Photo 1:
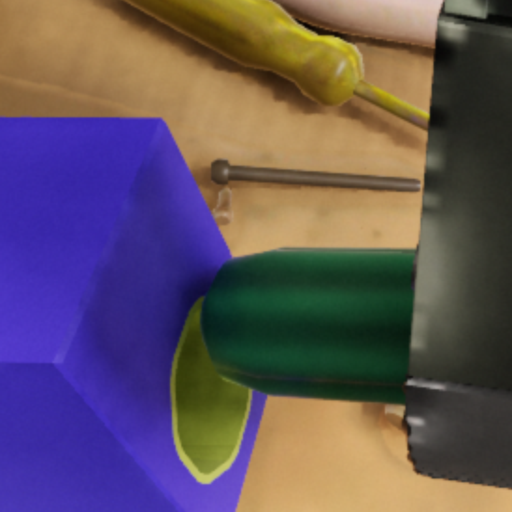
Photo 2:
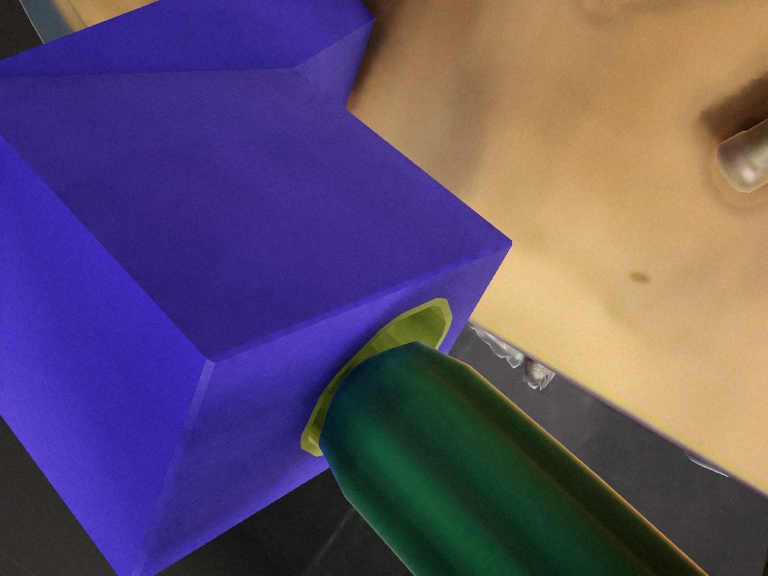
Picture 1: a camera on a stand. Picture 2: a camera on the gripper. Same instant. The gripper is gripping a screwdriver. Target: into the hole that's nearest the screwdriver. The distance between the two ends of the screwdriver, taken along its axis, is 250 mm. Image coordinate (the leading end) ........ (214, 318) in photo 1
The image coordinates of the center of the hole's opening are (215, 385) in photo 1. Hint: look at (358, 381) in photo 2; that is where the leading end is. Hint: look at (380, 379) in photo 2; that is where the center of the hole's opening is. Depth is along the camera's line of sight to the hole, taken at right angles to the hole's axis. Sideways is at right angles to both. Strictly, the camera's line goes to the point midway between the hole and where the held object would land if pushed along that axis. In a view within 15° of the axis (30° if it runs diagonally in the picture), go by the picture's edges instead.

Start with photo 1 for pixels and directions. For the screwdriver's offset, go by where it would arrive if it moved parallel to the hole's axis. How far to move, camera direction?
5.0 mm away from the camera.

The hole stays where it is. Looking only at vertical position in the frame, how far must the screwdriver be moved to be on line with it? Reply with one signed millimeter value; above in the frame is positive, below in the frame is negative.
-10.5 mm

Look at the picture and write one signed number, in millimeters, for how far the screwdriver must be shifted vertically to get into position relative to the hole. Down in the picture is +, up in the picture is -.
+10.5 mm

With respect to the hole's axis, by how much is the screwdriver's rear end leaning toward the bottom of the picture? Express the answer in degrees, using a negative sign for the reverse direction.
1

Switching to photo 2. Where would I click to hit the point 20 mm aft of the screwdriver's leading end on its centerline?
(469, 491)

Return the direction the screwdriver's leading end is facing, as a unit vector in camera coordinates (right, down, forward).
[-0.69, -0.63, 0.36]

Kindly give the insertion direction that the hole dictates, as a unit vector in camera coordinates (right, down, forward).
[-0.69, -0.62, 0.38]

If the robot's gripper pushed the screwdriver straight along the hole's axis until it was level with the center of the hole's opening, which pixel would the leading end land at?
(349, 373)

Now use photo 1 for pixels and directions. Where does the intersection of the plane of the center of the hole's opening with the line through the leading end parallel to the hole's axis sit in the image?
(204, 318)

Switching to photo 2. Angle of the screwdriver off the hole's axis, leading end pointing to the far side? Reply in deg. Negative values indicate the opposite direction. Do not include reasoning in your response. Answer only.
-1

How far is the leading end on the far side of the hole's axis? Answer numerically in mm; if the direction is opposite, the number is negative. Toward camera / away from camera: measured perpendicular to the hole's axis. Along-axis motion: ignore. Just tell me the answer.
-11.4

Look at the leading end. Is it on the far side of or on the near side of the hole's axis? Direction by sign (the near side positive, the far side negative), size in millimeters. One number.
11.4
